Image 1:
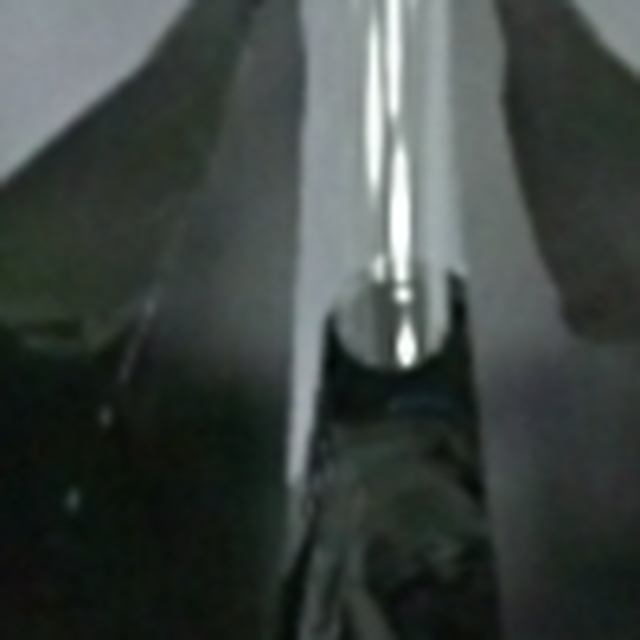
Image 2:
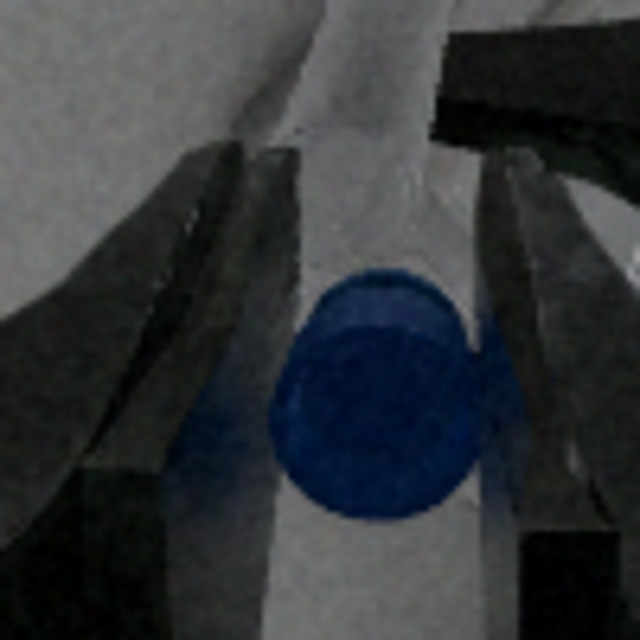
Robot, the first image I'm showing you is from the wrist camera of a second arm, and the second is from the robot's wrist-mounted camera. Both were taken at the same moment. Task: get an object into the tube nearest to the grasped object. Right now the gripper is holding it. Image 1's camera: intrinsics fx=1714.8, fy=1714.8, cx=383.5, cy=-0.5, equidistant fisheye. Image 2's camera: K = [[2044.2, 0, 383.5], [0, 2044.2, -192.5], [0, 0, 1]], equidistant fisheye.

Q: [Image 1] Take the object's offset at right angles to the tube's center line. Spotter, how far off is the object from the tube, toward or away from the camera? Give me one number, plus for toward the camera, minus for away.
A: +5.1 mm
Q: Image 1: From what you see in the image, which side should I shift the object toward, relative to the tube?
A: The left
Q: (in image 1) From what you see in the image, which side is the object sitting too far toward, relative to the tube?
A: The right
